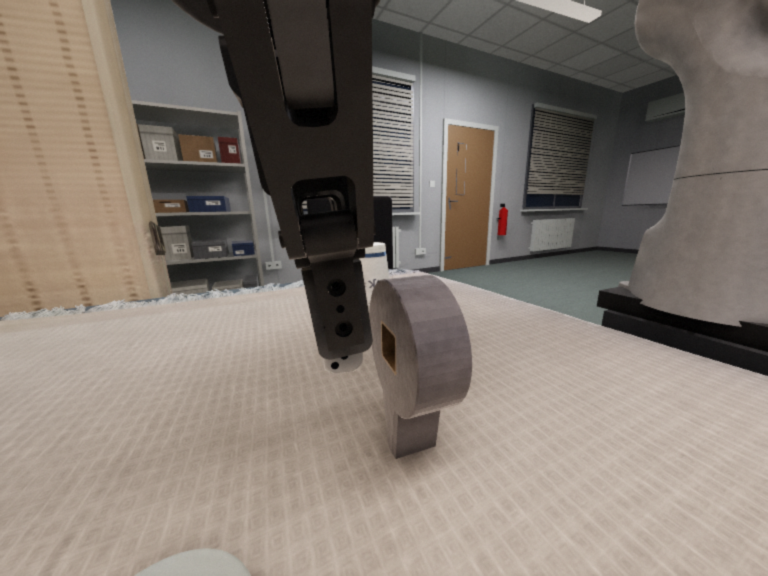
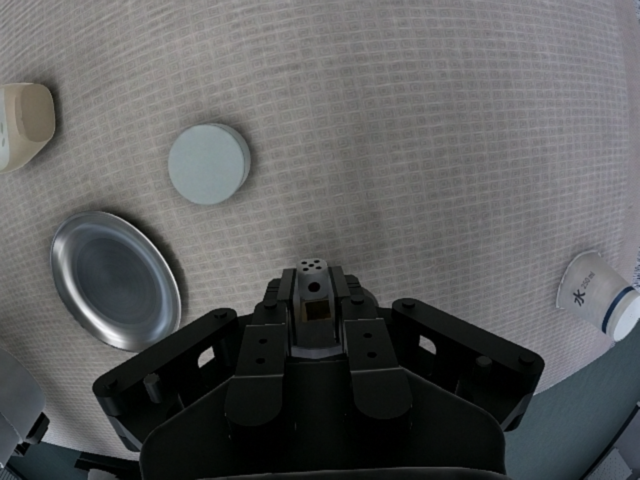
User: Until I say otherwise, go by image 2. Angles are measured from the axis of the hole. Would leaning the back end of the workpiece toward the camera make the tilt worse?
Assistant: Yes
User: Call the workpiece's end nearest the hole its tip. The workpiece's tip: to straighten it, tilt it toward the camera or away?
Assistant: Toward, by 4°.
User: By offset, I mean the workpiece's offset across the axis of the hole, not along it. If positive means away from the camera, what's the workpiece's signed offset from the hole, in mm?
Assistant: -3 mm
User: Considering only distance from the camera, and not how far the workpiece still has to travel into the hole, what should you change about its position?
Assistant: Move it farther from the camera
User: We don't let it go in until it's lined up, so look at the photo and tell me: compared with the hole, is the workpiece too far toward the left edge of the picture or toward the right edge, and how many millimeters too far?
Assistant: Toward the left edge, 3 mm
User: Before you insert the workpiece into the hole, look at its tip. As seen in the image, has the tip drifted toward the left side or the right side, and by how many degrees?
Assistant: The left side, 5 degrees
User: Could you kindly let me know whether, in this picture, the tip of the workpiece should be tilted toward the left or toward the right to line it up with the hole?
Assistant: The tip should be tilted toward the right.
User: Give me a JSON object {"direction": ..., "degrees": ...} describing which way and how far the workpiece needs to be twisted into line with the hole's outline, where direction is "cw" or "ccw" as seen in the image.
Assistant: {"direction": "cw", "degrees": 6}
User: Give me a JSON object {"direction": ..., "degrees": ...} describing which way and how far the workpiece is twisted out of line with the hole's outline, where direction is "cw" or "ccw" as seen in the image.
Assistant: {"direction": "ccw", "degrees": 6}
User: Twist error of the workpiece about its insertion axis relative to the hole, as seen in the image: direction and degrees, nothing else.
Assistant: counterclockwise 6°
